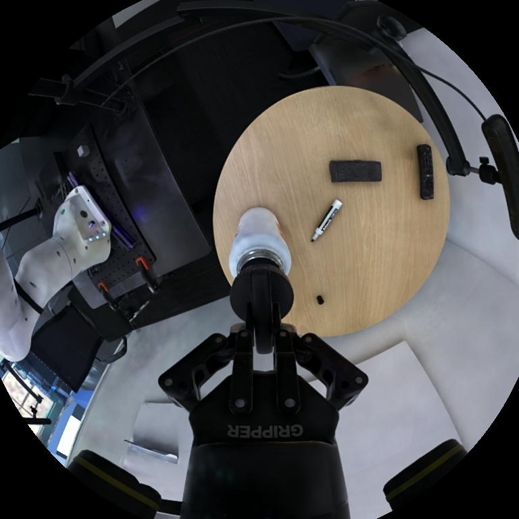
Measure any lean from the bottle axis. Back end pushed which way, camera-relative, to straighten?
Away from the camera.
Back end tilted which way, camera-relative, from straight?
Toward the camera.
